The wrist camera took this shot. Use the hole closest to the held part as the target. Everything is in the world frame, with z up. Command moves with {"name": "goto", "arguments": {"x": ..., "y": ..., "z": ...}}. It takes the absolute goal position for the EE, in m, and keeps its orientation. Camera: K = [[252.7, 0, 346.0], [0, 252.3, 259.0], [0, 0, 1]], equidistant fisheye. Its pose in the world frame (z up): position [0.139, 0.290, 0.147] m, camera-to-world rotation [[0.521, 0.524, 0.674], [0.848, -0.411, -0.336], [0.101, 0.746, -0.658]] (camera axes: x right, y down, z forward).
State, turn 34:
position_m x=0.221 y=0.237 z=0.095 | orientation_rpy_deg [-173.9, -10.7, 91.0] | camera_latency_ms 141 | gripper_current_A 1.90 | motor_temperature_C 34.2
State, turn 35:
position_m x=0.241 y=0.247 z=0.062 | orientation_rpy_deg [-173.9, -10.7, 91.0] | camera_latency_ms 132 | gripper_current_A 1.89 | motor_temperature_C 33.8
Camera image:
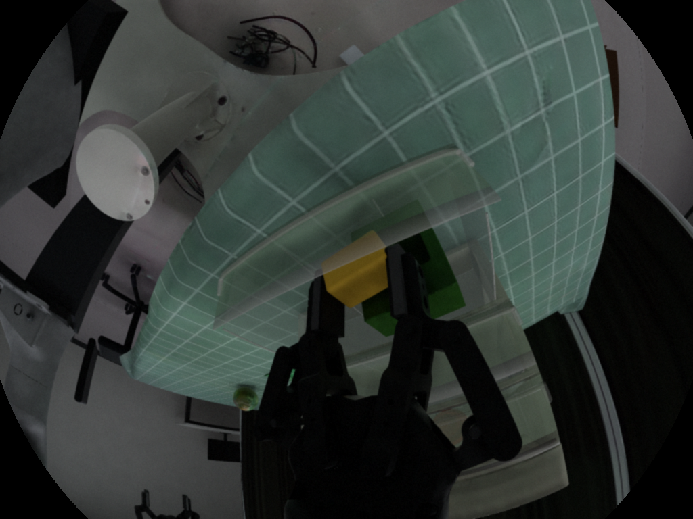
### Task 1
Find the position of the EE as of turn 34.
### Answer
x=0.221 y=0.237 z=0.095
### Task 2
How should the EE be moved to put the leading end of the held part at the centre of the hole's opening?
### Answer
{"name": "goto", "arguments": {"x": 0.245, "y": 0.265, "z": 0.051}}
